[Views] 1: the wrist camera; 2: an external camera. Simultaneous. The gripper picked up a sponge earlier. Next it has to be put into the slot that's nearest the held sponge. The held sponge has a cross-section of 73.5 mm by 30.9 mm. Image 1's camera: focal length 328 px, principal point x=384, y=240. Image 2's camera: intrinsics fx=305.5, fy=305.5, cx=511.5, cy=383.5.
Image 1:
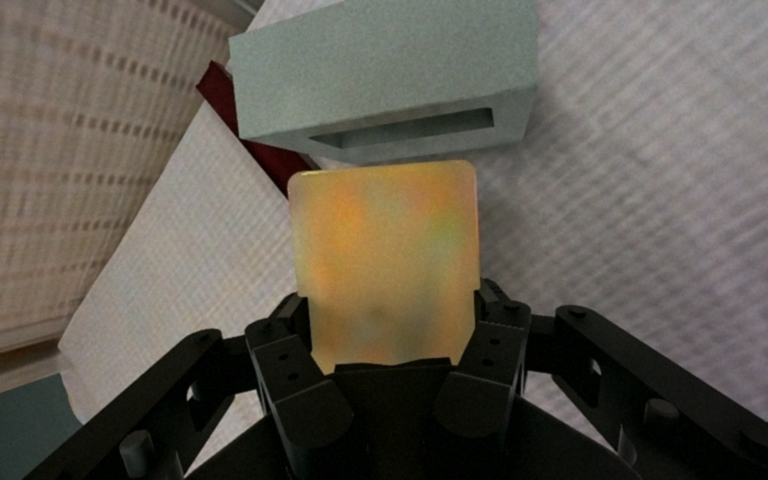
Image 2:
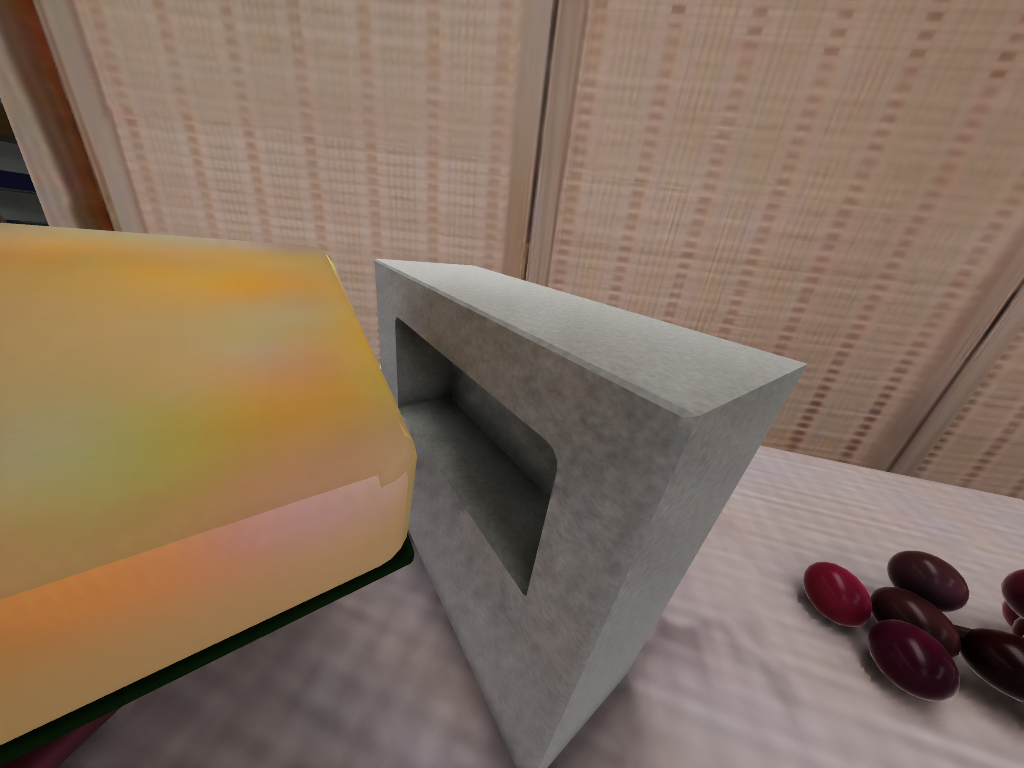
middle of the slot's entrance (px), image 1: x=401, y=132
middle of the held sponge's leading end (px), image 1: x=381, y=169
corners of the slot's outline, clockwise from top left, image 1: x=304, y=137, x=491, y=106, x=494, y=126, x=342, y=149
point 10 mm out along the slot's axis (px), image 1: x=402, y=154
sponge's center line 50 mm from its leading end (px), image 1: x=389, y=284
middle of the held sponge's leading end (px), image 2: x=364, y=377
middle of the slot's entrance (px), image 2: x=443, y=420
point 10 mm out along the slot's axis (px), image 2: x=405, y=430
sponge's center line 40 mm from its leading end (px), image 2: x=78, y=417
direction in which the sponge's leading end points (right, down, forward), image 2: [0.81, -0.16, 0.56]
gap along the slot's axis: 16.7 mm
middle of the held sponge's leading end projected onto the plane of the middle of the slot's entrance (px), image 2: x=435, y=367
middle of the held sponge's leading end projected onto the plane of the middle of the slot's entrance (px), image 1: x=378, y=128
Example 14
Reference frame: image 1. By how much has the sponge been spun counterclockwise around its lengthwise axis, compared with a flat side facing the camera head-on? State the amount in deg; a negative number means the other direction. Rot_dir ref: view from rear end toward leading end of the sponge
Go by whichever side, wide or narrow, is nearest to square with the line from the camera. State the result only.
+4
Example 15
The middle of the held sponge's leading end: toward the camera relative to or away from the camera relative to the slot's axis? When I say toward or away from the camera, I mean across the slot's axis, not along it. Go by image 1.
toward
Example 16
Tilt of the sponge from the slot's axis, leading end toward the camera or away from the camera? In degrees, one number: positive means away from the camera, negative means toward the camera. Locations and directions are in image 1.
-1
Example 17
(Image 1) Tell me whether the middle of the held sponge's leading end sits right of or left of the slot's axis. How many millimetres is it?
left, 9.8 mm
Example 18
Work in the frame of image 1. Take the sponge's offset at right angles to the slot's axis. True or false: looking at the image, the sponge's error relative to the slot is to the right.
False
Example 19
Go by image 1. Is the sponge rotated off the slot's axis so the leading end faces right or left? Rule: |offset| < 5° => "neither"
neither
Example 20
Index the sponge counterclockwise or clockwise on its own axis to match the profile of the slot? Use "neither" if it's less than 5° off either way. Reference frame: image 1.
counterclockwise
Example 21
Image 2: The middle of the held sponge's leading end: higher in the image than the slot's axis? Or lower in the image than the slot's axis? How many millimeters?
higher, 13.9 mm
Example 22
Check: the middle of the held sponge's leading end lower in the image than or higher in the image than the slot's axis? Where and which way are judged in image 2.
higher
